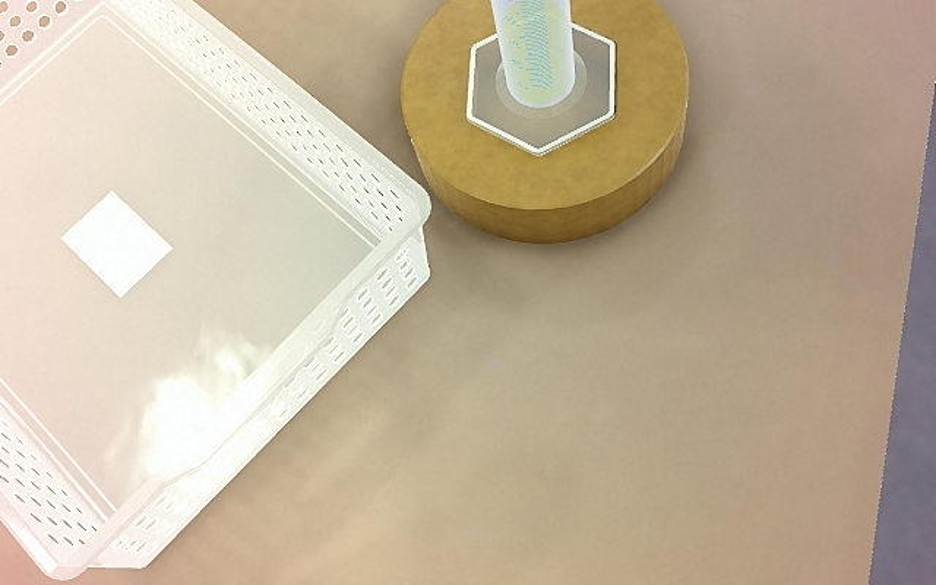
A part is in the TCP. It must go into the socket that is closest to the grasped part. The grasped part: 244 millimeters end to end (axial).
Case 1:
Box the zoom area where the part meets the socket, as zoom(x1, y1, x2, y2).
zoom(400, 0, 690, 290)
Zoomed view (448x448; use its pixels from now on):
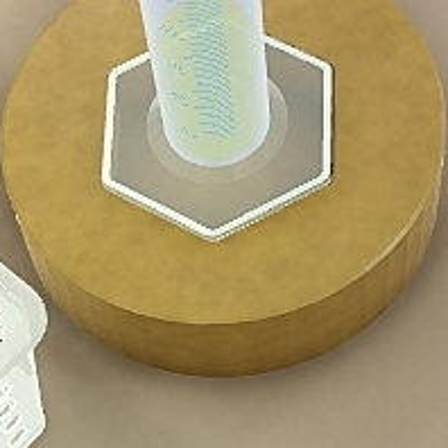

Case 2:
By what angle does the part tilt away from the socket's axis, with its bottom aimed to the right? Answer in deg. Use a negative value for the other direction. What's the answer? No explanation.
0

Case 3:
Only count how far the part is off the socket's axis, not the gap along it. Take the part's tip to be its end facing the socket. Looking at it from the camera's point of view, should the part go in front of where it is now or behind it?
behind
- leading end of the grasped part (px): [217, 129]
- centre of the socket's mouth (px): [219, 122]
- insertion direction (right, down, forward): [0.13, 0.37, 0.92]
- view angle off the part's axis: 33°
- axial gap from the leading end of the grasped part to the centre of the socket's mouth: 4.7 mm
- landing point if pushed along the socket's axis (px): [218, 138]
